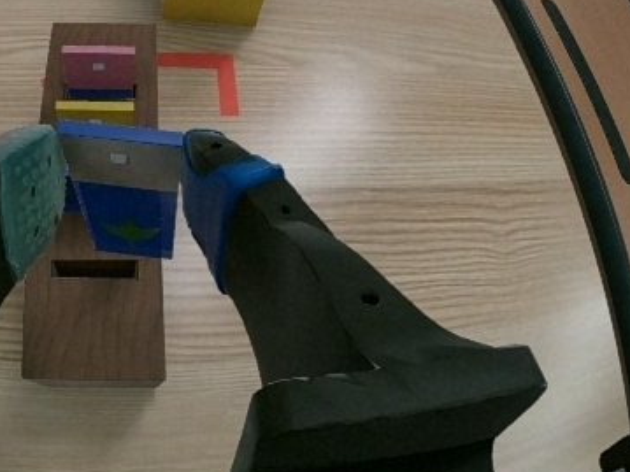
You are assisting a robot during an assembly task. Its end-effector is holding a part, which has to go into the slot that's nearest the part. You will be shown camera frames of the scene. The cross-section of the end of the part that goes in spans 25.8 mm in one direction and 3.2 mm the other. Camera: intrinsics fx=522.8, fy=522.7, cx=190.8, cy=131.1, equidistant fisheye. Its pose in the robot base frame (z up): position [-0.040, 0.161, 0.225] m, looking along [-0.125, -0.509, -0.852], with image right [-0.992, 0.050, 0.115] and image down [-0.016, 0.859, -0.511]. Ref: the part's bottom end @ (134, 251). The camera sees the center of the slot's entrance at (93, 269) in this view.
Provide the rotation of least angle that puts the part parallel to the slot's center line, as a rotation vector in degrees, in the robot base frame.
[-1, -3, 0]

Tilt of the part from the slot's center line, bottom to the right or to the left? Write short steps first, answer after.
Bottom at (134, 251)
50 mm back along its center line: (125, 187)
If it were straight, that would be at (137, 188)
The difference has a component of 11.6 px to the left
At about 4.08 px/mm, that's 11.6 / 4.08 = 2.8 mm
Its upper end leans asin(2.8 / 50) = 3° that way, so its bottom points to the right
Answer: right

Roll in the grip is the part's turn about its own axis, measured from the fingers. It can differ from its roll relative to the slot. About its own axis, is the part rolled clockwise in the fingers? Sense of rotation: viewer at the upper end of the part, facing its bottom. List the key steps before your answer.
Across its bottom, its midline runs from (96, 246) to (173, 255)
Square in the fingers, that would run from (95, 250) to (173, 251)
So it's rolled about 7° clockwise
Answer: yes

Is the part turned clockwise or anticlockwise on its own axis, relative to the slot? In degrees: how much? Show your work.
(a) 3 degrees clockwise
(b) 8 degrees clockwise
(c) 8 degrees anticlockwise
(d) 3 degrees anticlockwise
Across its bottom, its midline runs from (96, 246) to (173, 255)
Matched to the slot, that would run from (95, 251) to (173, 250)
So it's rolled about 8° clockwise
Answer: b

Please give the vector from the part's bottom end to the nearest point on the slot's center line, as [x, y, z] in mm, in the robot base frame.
[13.6, 5.7, 0.0]

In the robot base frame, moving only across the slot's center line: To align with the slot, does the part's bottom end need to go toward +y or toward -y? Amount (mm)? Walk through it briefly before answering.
Move to the right ≈ -14.0 mm, along [-1.00, -0.07, 0.00]
Move further from the camera ≈ -4.6 mm, along [0.07, -1.00, 0.00]
y: -14.0 × -0.07 + -4.6 × -1.0 = 5.6 mm
Answer: +y, 5.6 mm

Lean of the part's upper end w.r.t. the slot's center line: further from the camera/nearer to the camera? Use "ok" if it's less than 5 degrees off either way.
ok

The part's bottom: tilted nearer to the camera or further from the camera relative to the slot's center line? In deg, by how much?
nearer, 1 degree

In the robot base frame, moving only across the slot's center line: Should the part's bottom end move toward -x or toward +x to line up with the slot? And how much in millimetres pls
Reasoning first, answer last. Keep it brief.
Move to the right ≈ -14.0 mm, along [-1.00, -0.07, 0.00]
Move further from the camera ≈ -4.6 mm, along [0.07, -1.00, 0.00]
x: -14.0 × -1.0 + -4.6 × 0.07 = 13.7 mm
Answer: +x, 13.7 mm

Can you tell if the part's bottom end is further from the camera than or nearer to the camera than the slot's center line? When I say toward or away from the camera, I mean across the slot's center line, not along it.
further

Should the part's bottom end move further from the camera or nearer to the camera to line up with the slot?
nearer

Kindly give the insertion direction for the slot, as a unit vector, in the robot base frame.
[0.00, 0.00, -1.00]
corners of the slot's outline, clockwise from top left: (51, 259), (136, 261), (137, 279), (50, 278)
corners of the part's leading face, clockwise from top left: (96, 241), (173, 251), (172, 260), (95, 250)
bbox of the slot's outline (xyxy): [50, 259, 137, 279]
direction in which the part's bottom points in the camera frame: [-0.06, 0.52, 0.85]
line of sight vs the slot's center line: 16 degrees
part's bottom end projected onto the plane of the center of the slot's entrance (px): (134, 254)
